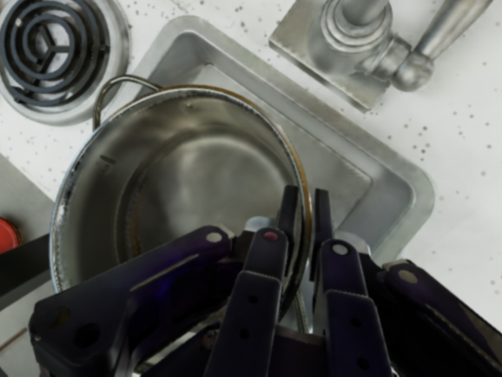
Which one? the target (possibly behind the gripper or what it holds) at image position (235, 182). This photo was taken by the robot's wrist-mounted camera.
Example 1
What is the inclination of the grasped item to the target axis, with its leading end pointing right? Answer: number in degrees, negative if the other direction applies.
+6
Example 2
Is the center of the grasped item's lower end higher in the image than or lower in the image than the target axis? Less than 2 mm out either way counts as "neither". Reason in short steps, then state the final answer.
Leading end at (211, 218), target at (235, 182)
Gap along the axis ≈ 50.7 mm
Pushed straight in, it lands at (226, 200)
Its miss has a component of 18.1 px toward the bottom of the picture
Scale that way ≈ 1.24 px/mm
Offset = 18.1 / 1.24 = 14.6 mm
Final answer: Lower
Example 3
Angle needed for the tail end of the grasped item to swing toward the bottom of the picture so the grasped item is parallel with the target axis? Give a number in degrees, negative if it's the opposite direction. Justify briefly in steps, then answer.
Leading end at (211, 218)
50 mm back along its center line: (177, 210)
If it were straight, that would be at (184, 249)
The difference has a component of 35.5 px toward the top of the picture
At about 2.07 px/mm, that's 35.5 / 2.07 = 17.1 mm
Its tail end leans asin(17.1 / 50) = 20° that way, so its leading end points toward the bottom of the picture
Final answer: +20
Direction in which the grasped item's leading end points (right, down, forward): [0.26, 0.36, 0.90]
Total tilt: 21°
